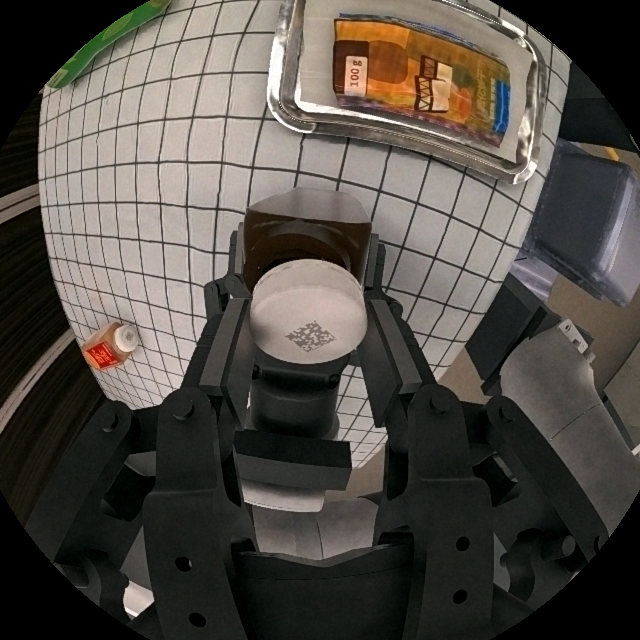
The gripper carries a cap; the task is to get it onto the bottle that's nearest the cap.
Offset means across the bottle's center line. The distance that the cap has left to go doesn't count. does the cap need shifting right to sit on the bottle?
no
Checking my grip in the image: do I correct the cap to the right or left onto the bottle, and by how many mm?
Left, 5.7 mm
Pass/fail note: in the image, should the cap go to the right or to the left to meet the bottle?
To the left
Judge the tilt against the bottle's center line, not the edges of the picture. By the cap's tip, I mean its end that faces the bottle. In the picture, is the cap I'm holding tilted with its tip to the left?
Yes
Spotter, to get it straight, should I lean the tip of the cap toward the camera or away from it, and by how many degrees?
Away from the camera, 12°
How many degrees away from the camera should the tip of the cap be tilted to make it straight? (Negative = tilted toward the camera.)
12°
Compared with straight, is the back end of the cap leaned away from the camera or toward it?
Away from the camera
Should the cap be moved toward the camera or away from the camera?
away from the camera
